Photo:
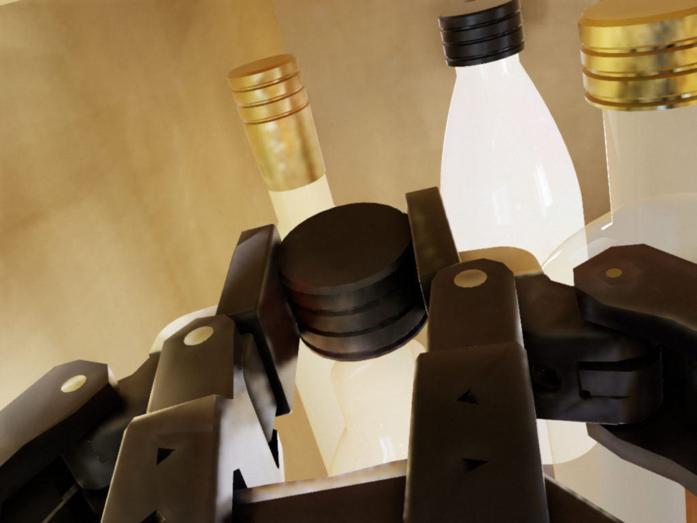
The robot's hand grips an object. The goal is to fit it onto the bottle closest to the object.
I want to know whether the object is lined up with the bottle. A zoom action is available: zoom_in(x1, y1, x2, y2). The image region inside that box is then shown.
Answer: zoom_in(180, 163, 540, 523)
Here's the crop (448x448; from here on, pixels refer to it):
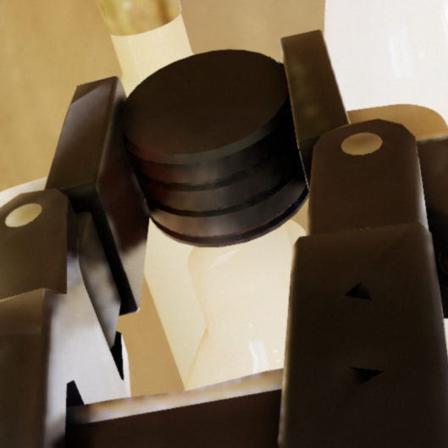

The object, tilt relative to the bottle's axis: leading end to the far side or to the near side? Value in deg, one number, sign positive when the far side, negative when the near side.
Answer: 10

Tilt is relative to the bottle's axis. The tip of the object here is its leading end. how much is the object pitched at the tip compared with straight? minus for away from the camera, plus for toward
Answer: -10°

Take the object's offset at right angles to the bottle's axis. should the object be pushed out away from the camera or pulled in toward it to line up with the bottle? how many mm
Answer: pushed out away from the camera, 15 mm
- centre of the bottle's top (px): [247, 251]
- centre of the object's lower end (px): [229, 185]
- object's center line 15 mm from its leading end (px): [209, 117]
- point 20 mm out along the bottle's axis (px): [223, 167]
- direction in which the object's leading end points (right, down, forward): [0.24, 0.78, 0.58]
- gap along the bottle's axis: 25 mm
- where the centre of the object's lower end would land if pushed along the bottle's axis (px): [261, 296]
